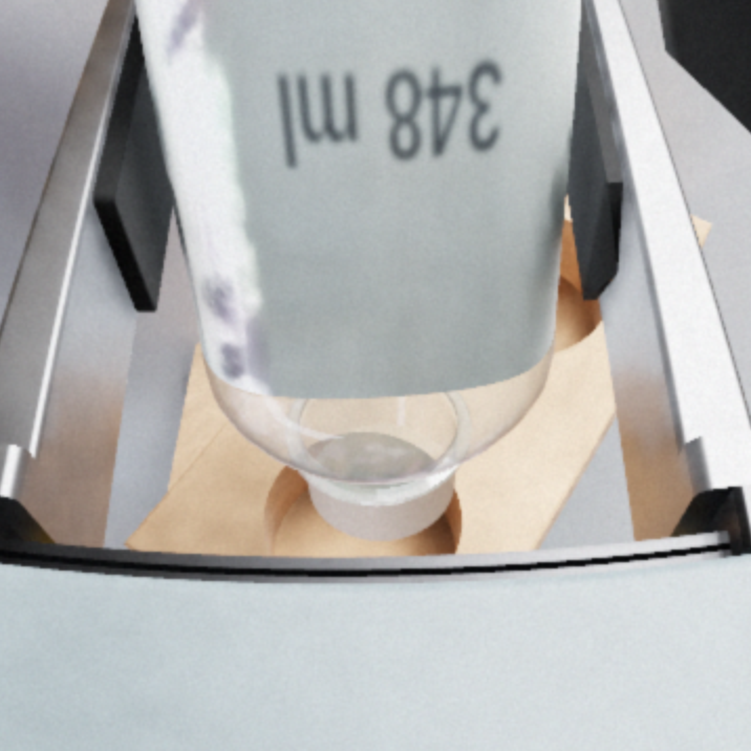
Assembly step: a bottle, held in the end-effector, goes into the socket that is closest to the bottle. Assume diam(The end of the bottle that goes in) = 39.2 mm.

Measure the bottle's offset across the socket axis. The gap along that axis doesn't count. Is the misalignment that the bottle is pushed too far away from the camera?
Yes

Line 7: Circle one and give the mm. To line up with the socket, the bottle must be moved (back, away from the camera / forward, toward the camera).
Forward, toward the camera, 7.6 mm

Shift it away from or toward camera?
Toward

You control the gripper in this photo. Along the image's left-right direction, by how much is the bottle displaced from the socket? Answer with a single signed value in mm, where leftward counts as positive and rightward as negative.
-4.7 mm

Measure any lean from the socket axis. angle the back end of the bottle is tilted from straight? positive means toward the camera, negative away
-14°
